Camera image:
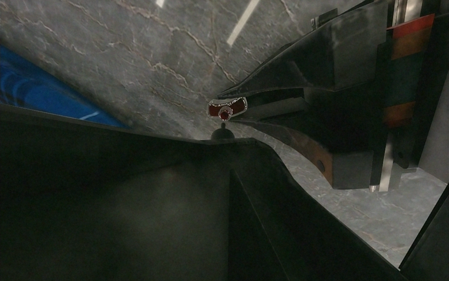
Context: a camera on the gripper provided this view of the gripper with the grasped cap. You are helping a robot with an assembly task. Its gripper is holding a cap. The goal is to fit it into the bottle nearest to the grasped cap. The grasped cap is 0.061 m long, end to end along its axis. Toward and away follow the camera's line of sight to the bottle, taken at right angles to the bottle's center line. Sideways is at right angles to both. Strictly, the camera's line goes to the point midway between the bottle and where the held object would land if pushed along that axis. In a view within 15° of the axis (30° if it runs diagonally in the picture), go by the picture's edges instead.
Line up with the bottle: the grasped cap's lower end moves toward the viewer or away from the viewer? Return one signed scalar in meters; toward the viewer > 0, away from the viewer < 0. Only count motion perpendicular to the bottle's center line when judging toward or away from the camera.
-0.0007
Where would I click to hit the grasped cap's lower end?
(223, 124)
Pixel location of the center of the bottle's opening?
(224, 115)
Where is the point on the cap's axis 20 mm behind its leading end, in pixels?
(222, 135)
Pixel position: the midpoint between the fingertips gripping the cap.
(232, 153)
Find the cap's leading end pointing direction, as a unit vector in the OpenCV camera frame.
[0.01, -0.48, 0.88]
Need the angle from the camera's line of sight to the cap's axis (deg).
22 degrees
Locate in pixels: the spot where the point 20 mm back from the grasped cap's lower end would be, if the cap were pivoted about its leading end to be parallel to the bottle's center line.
(218, 135)
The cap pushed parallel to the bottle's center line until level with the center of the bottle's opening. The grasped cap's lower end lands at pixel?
(226, 115)
